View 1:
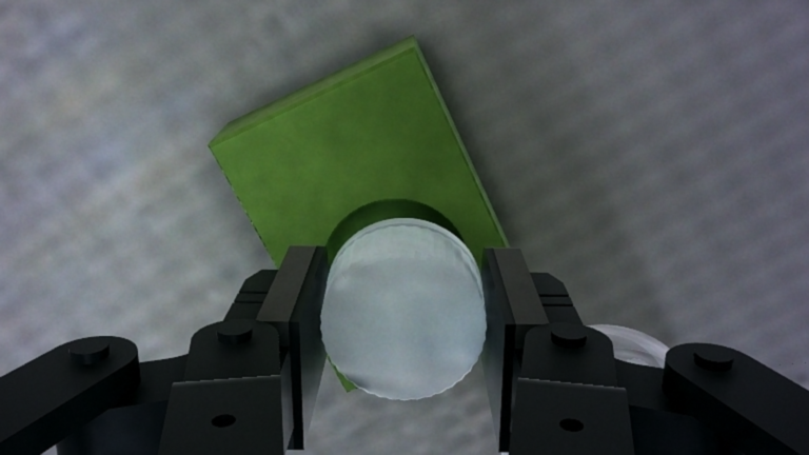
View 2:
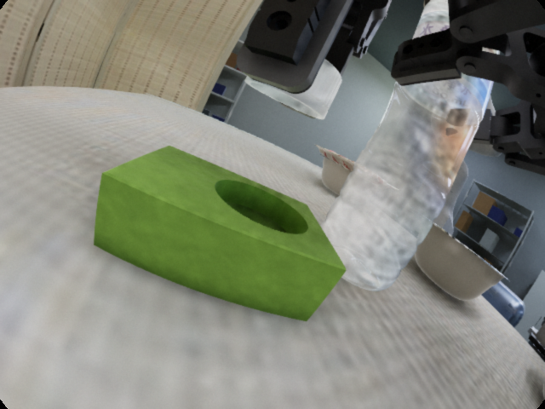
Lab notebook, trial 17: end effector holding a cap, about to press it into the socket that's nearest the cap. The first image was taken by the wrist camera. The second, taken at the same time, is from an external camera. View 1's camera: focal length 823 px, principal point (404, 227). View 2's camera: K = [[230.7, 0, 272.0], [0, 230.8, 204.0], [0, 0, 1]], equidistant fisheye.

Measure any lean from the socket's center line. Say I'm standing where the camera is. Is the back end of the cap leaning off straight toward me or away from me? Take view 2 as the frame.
Toward

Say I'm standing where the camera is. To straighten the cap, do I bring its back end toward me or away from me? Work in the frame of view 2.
Away

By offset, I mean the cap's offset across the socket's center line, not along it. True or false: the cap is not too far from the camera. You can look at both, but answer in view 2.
False

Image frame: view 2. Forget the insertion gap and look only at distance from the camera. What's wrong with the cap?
Too far from the camera.

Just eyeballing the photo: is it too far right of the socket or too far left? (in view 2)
It's too far left.

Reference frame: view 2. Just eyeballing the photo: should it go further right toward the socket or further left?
It should go further right.
